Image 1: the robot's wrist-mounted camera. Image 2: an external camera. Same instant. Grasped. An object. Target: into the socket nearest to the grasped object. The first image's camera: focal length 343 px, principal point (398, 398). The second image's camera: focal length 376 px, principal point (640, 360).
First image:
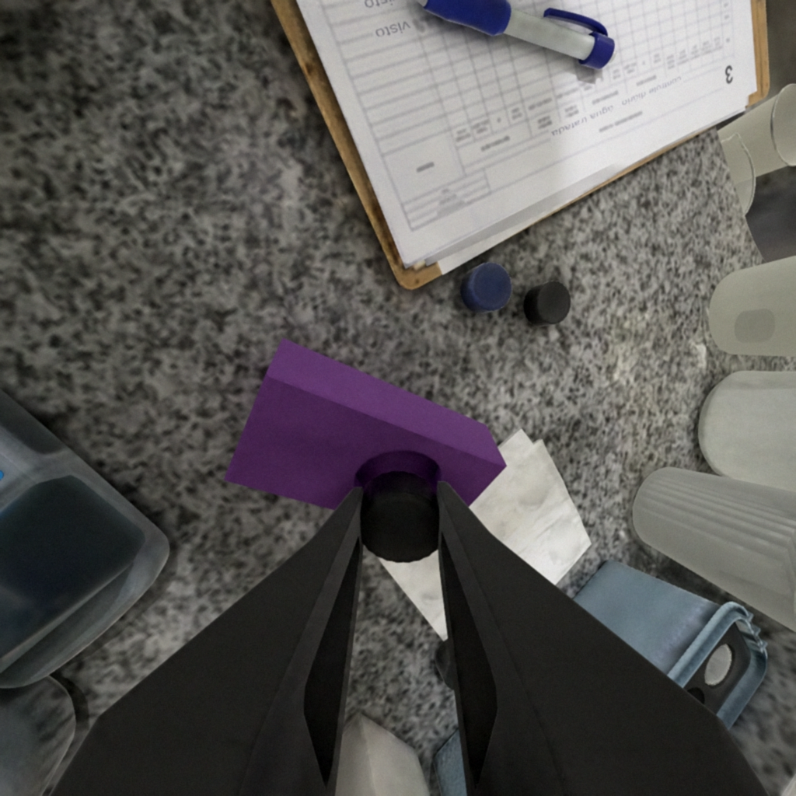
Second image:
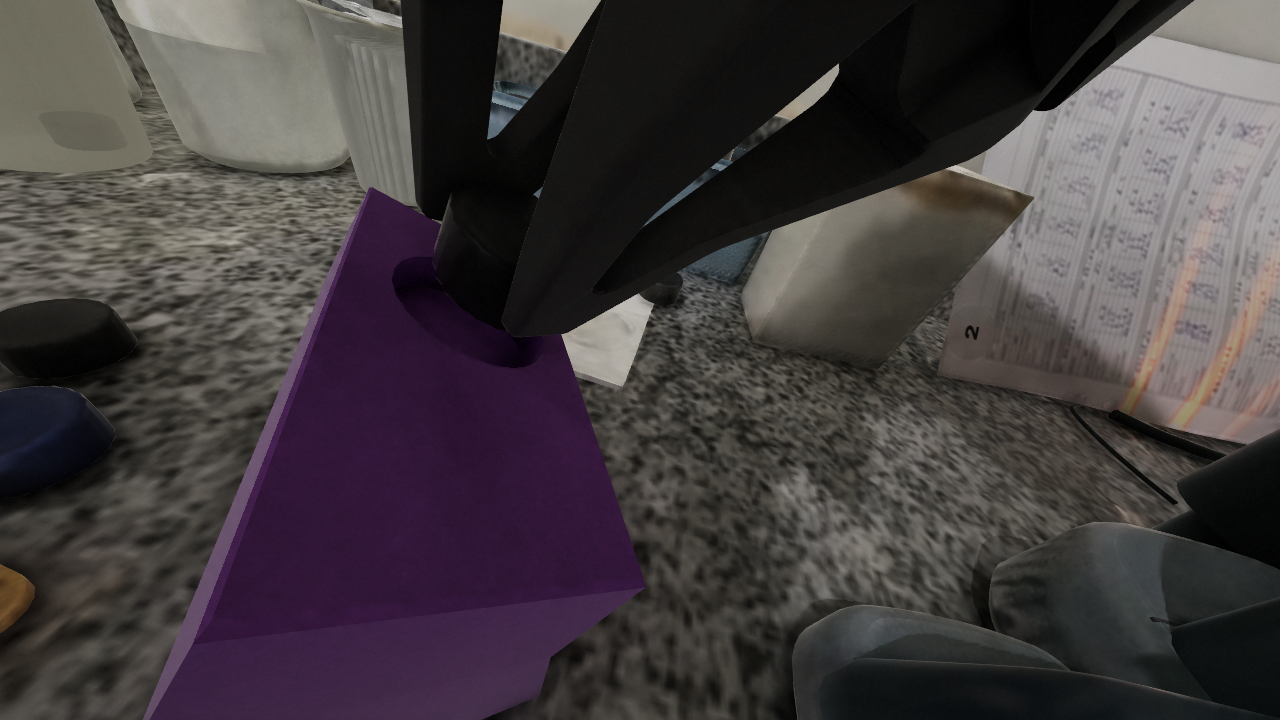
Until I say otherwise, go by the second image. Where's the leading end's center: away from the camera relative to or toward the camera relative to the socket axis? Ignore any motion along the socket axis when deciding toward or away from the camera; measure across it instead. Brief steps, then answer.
The second image: leading end at (504, 283), socket at (477, 309)
The first image: leading end at (399, 503), socket at (398, 482)
Let g be the gap along the axis, d the offset away from the second image's camera, and s the offset to the right in the second image
s ≈ 1.3 mm
In the second image it looks 7.2 mm out along the axis: 0.88 g + 0.48 d = 7.2
In the first image it looks -0.6 mm across the axis (right is positive): 0.58 d - 0.82 s = -0.6
Solving: g = 7.7 mm, d = 0.8 mm
Final answer: Away
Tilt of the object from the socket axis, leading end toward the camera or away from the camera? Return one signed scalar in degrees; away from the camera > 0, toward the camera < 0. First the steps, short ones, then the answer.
If it were straight, the object would be seen about 67° from end-on
It's seen about 53° from end-on
Its tail end leans 67 - 53 = 14° toward the camera, so its leading end points away from the camera
Final answer: 14
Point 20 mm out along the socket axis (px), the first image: (405, 532)
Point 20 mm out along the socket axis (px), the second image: (532, 229)
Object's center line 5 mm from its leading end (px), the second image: (515, 264)
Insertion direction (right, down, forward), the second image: [-0.65, 0.68, 0.34]
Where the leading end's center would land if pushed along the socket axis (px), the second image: (484, 311)
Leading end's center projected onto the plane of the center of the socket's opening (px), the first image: (397, 486)
